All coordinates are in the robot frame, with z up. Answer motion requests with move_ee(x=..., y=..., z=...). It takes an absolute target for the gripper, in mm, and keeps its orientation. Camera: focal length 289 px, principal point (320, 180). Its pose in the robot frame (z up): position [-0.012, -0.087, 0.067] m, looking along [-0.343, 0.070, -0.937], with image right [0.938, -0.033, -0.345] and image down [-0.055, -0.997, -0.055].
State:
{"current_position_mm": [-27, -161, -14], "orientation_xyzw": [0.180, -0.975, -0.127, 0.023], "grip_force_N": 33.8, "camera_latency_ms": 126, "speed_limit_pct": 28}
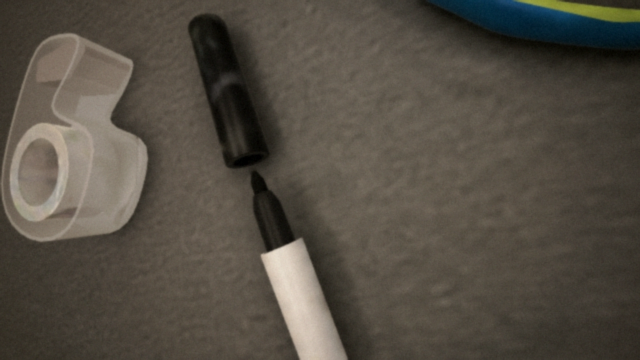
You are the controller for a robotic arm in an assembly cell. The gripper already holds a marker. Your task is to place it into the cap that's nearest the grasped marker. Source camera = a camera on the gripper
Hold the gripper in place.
move_ee(x=-27, y=-161, z=-14)

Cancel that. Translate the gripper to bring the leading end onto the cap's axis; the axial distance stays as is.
move_ee(x=-32, y=-162, z=-21)
